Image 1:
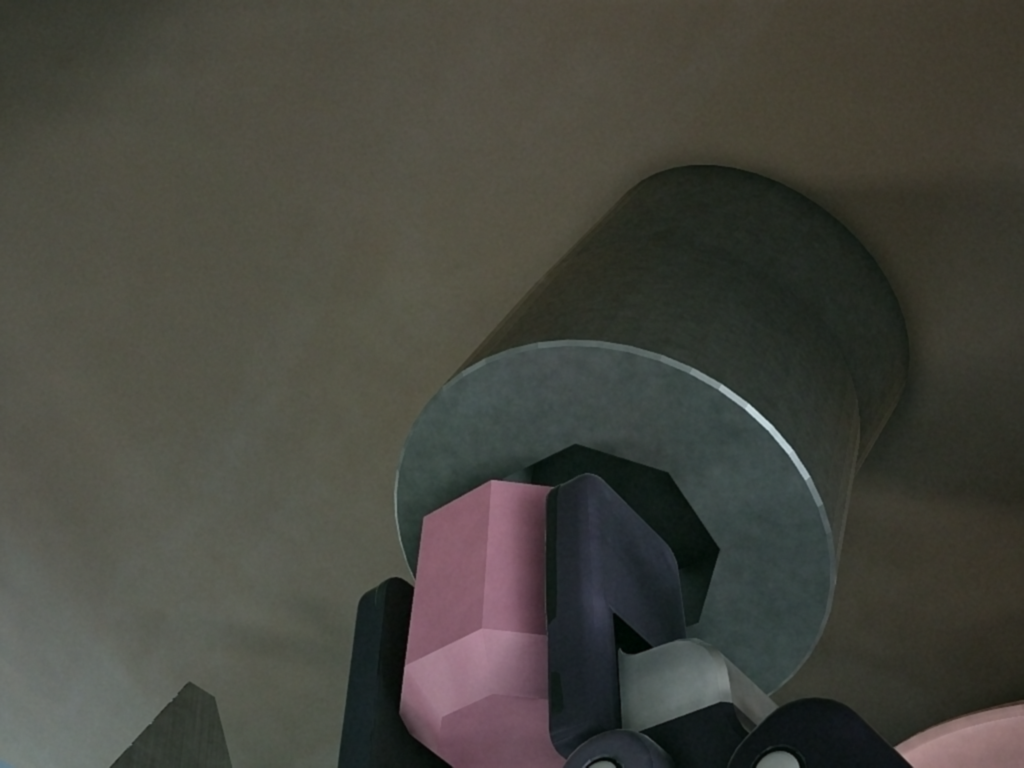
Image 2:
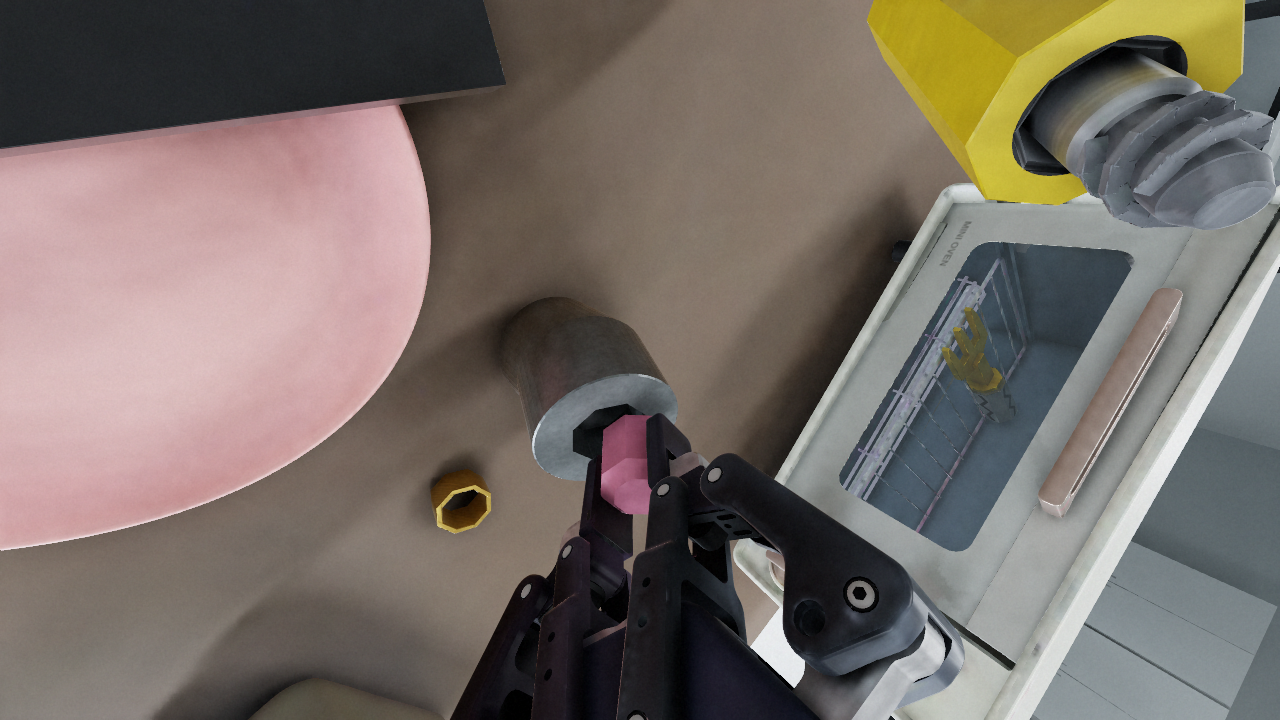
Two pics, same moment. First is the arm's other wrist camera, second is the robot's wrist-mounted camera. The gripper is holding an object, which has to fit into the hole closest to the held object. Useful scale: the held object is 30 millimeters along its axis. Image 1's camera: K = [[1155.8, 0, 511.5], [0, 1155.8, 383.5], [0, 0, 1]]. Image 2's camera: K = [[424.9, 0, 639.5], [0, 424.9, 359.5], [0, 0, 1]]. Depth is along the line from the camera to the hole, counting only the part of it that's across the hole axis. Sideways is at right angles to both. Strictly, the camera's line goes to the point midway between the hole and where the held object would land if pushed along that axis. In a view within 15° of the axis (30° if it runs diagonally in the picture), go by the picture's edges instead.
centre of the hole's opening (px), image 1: (600, 550)
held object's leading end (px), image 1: (521, 556)
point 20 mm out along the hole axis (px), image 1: (558, 636)
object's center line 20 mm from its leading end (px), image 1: (517, 674)
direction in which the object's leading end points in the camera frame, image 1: [0.03, -0.62, 0.79]
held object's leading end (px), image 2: (636, 441)
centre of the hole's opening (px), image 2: (609, 432)
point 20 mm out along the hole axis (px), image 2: (625, 470)
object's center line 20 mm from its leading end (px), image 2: (638, 476)
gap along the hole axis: 7.3 mm
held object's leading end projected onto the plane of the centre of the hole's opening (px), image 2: (630, 428)
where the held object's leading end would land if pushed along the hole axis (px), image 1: (537, 528)

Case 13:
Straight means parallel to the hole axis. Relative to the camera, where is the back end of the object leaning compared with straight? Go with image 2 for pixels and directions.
Toward the camera

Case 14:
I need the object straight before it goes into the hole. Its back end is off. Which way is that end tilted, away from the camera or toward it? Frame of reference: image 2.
Toward the camera.

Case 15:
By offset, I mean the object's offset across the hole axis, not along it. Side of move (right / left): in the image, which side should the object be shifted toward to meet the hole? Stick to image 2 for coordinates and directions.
Left

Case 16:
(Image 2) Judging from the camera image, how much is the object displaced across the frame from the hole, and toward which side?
8.9 mm toward the right

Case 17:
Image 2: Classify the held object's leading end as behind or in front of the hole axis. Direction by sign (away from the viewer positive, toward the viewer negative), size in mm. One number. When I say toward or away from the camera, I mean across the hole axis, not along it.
3.3

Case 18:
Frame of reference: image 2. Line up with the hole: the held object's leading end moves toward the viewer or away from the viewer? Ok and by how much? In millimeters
3.3 mm toward

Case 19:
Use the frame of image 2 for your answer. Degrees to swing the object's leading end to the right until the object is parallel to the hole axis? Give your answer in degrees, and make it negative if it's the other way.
-14.8

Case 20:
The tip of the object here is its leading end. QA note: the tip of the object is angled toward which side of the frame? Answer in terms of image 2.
Right
